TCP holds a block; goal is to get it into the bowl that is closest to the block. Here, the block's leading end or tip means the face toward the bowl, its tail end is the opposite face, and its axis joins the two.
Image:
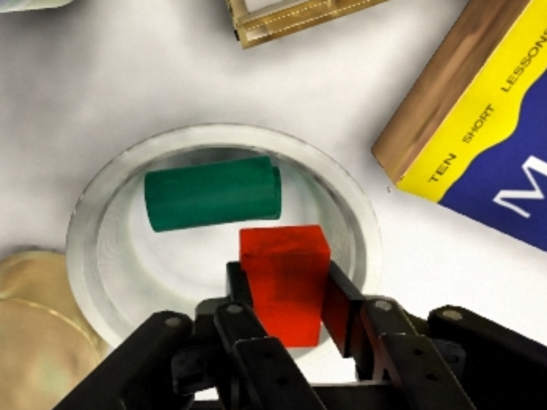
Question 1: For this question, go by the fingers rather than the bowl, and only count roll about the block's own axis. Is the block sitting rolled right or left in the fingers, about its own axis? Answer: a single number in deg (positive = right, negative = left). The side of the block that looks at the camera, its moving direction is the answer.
-2
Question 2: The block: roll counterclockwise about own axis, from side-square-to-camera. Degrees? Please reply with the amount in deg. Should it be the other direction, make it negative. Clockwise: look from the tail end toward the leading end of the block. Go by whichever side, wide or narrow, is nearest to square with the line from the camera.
-12
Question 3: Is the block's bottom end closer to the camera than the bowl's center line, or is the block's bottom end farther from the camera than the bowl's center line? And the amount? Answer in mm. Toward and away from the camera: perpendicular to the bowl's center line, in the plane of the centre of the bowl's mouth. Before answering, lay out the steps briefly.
Leading end at x=276, y=273, bowl at x=223, y=278
Gap along the axis ≈ 18.6 mm
Pushed straight in, it lands at x=272, y=250
Its miss has a component of 24.6 px closer to the camera
Scale that way ≈ 1.69 px/mm
Offset = 24.6 / 1.69 = 14.6 mm
=> 14.6 mm closer
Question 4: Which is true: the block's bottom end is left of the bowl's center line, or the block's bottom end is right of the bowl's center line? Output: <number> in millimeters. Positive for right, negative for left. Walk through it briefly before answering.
Leading end at x=276, y=273, bowl at x=223, y=278
Gap along the axis ≈ 18.6 mm
Pushed straight in, it lands at x=272, y=250
Its miss has a component of 51.2 px right
Scale that way ≈ 2.06 px/mm
Offset = 51.2 / 2.06 = 24.9 mm
=> 24.9
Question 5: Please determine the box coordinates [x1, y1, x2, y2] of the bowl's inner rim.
[82, 145, 365, 374]
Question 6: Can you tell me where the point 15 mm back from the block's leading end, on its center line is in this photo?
x=280, y=296
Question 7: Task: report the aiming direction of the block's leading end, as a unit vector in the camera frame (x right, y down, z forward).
[0.00, -0.46, 0.89]
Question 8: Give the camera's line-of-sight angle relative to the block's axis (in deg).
37
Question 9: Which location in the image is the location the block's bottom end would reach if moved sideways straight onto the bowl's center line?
x=222, y=303
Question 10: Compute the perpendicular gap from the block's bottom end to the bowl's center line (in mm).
28.8
